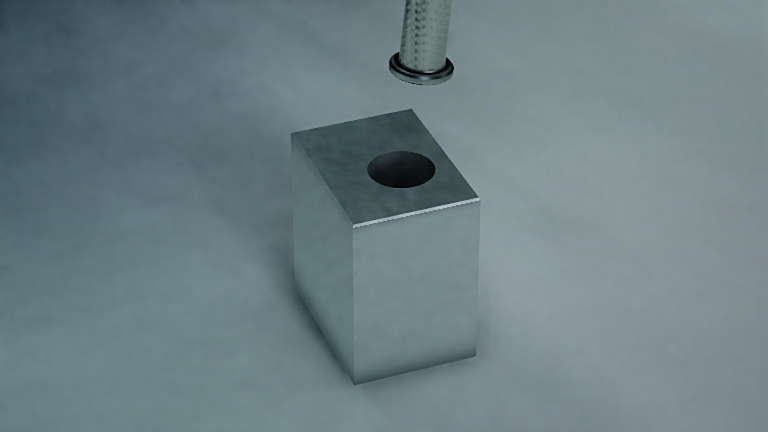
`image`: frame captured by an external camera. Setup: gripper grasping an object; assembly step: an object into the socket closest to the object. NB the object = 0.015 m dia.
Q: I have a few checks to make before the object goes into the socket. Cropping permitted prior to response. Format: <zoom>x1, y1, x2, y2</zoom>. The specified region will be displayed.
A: <zoom>300, 0, 570, 270</zoom>
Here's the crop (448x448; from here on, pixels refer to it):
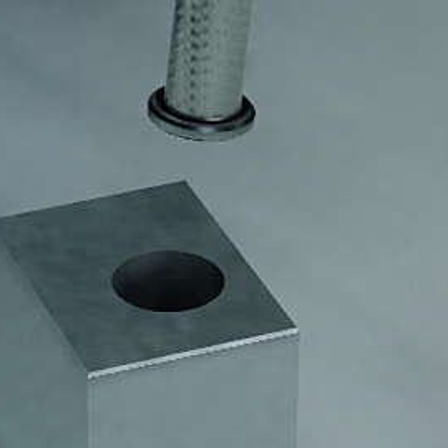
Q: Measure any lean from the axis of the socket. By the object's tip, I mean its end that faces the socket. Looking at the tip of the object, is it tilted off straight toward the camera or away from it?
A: Toward
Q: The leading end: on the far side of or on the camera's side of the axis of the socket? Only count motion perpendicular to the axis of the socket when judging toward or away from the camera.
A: far side
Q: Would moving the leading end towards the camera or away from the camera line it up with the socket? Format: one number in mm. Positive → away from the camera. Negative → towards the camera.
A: -9.7
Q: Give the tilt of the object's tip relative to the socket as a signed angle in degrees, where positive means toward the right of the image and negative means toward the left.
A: -6°
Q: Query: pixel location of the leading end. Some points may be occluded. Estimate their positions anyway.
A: [200, 117]
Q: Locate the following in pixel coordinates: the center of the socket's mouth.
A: [168, 281]
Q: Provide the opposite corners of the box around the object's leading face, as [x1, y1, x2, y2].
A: [147, 93, 253, 142]
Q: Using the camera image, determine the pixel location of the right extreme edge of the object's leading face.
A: [254, 123]
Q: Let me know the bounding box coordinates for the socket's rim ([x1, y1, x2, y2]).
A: [111, 250, 224, 311]
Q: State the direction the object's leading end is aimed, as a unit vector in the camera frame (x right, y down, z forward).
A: [-0.10, 0.86, 0.50]
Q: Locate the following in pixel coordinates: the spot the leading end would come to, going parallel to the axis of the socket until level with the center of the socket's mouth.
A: [199, 244]
